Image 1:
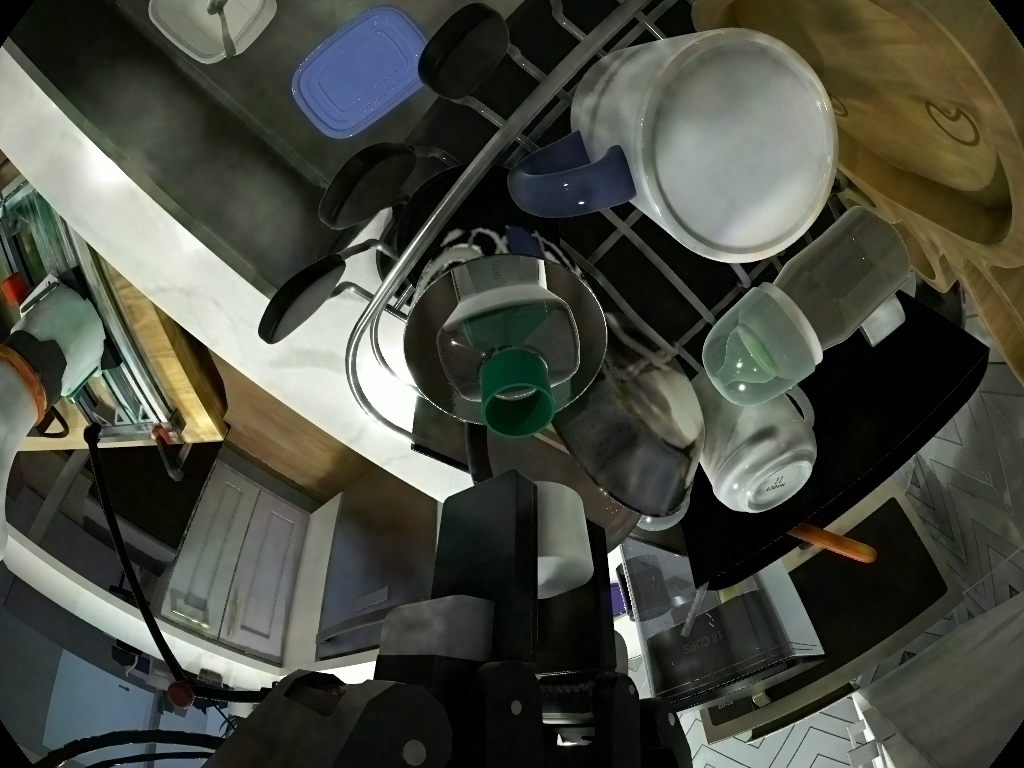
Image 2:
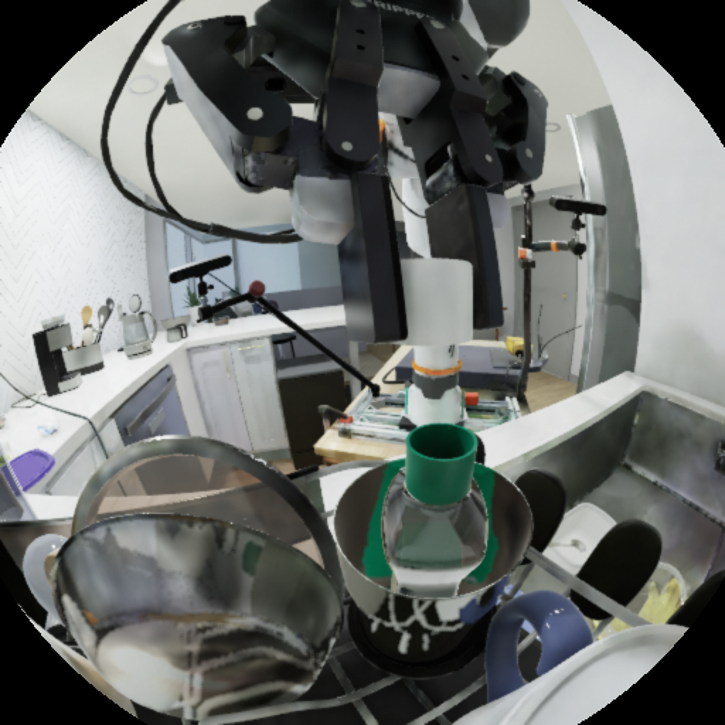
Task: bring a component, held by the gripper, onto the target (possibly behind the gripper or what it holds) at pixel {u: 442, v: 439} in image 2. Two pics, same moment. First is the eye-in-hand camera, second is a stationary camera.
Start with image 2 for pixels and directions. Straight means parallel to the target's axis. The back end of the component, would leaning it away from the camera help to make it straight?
No
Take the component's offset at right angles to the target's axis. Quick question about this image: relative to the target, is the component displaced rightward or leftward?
It's displaced leftward.
